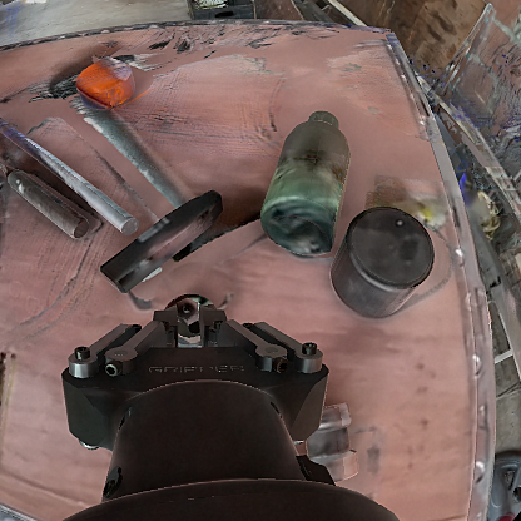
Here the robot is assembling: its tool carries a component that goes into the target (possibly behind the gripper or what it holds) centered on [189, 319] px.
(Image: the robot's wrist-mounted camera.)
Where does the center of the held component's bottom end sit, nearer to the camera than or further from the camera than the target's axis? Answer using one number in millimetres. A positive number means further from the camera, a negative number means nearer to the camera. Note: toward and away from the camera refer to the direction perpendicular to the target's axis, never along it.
2.1
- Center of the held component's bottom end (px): (187, 315)
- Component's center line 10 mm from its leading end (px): (187, 308)
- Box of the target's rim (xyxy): [170, 301, 209, 337]
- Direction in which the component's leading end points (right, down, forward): [0.00, 0.66, 0.75]
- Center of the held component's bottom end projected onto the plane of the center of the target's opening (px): (187, 316)
